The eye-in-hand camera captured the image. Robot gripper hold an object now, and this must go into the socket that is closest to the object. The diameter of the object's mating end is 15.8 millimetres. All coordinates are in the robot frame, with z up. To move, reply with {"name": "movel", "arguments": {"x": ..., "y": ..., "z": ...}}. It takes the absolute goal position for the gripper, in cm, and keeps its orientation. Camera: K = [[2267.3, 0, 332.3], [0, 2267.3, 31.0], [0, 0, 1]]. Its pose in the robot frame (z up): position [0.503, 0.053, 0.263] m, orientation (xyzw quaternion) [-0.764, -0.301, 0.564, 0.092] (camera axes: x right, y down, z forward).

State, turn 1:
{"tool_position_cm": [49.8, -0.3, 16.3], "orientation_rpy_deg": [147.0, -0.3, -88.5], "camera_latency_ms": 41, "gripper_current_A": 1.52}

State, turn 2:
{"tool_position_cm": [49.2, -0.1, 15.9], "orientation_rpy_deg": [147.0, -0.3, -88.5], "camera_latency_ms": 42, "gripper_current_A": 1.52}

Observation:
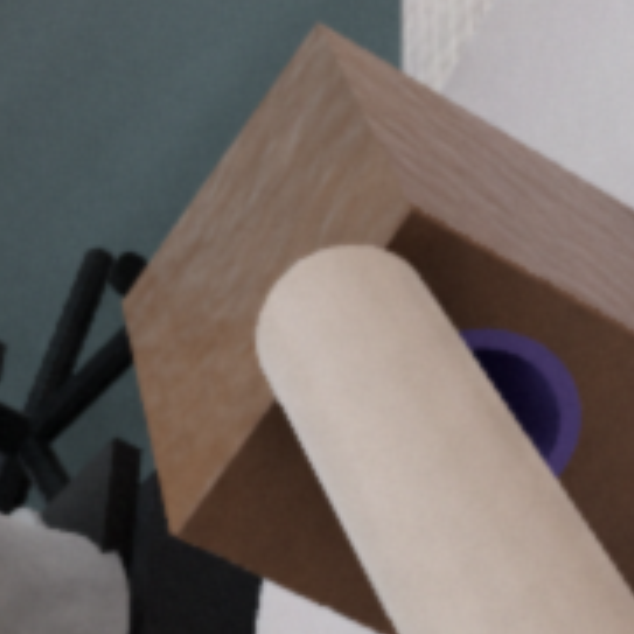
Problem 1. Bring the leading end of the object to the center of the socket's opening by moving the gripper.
{"name": "movel", "arguments": {"x": 48.9, "y": -0.6, "z": 14.0}}

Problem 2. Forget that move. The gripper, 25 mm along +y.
{"name": "movel", "arguments": {"x": 49.2, "y": 2.4, "z": 15.9}}
